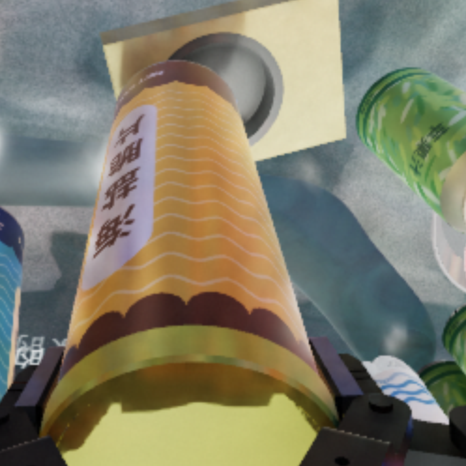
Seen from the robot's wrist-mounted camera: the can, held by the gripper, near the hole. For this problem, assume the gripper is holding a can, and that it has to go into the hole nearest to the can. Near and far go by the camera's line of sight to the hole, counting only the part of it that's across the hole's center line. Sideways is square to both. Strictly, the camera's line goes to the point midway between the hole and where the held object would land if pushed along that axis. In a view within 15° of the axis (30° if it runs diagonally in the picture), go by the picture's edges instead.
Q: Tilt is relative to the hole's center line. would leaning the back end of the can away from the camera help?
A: yes

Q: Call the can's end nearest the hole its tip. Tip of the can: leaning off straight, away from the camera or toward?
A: Away

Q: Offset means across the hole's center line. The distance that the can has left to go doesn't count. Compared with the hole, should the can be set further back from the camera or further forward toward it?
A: Further back

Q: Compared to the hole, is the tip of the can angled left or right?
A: Right.

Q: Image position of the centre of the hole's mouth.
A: (218, 98)

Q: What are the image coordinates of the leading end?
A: (176, 118)

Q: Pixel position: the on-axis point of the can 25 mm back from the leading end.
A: (177, 138)

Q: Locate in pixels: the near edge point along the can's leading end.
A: (146, 66)

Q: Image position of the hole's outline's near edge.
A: (192, 50)

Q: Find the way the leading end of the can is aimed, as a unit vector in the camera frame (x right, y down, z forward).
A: [0.00, -0.39, 0.92]

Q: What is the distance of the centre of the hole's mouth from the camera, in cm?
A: 34.8 cm

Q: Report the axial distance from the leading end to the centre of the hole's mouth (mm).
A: 31 mm

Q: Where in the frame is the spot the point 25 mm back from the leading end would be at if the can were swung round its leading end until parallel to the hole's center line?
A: (185, 139)

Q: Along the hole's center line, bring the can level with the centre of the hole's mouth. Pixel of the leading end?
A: (166, 97)

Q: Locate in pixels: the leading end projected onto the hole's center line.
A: (232, 120)
